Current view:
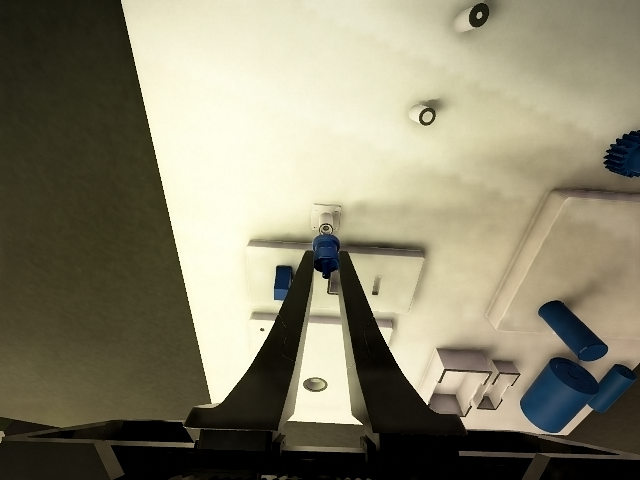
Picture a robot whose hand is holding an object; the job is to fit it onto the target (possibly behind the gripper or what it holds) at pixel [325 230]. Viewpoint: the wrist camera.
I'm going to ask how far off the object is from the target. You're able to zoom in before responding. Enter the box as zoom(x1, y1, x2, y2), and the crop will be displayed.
zoom(280, 190, 380, 290)
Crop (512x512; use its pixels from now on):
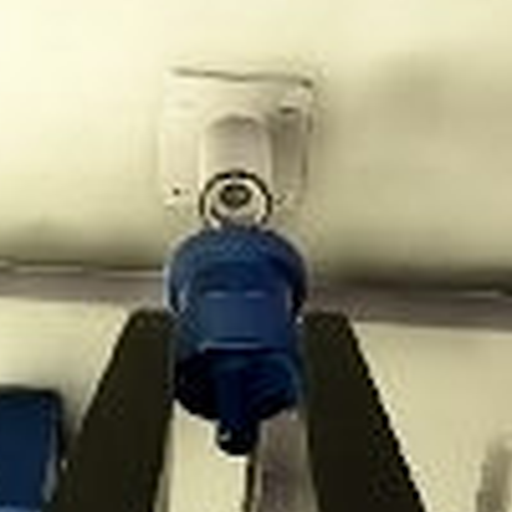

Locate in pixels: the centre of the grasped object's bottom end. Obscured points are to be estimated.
(236, 271)

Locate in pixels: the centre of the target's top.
(235, 205)

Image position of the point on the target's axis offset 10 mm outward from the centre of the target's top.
(235, 249)

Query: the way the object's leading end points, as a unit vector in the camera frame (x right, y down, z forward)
[0.01, -0.72, 0.69]

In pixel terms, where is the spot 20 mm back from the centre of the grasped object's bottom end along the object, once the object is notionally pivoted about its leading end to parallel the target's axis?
(236, 386)

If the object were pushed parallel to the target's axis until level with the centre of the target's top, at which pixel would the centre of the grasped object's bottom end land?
(235, 187)

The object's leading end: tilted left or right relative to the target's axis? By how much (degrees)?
0°

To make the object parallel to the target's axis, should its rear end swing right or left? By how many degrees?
0°

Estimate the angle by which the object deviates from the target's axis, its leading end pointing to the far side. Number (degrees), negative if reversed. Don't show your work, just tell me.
-16

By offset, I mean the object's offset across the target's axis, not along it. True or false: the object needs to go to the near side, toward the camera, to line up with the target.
False
